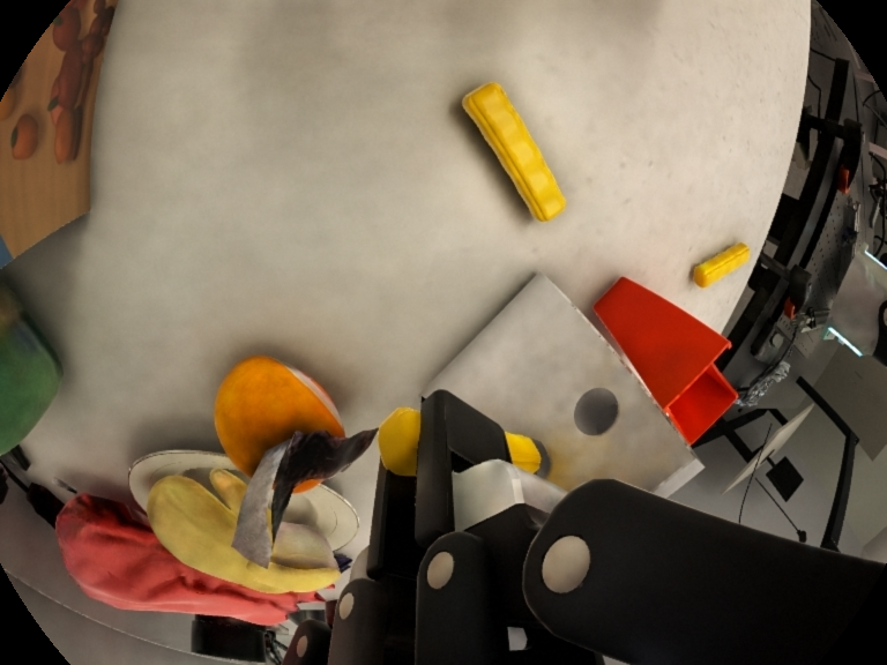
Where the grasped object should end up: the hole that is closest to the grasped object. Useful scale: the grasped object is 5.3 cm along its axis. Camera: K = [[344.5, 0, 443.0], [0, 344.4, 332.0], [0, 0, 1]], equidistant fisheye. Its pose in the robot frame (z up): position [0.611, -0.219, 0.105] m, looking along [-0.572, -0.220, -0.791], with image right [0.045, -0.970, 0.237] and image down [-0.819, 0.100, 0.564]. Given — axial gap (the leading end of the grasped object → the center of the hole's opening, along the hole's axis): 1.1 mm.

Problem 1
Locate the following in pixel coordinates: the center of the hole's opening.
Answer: [528, 463]
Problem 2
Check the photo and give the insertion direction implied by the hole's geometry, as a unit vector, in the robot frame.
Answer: [-0.62, -0.78, 0.00]
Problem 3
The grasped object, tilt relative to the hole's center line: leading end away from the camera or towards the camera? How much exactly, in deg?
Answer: away, 7°
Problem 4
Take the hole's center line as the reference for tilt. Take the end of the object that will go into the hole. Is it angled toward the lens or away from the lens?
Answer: Away from the lens
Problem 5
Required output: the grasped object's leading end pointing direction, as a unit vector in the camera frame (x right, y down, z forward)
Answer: [0.69, 0.34, 0.64]
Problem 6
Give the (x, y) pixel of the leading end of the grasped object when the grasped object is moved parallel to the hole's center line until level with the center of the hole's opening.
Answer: [526, 458]
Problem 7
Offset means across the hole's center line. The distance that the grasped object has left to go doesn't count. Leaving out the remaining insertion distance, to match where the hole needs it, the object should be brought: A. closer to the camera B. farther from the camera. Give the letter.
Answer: A
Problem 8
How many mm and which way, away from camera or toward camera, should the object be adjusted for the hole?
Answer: 1.7 mm toward the camera.
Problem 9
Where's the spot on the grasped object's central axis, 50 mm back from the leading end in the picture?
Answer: [402, 439]
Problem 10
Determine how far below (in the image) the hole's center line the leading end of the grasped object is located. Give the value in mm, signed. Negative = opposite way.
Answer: -1.3
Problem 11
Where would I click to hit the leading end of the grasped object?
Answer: [524, 458]
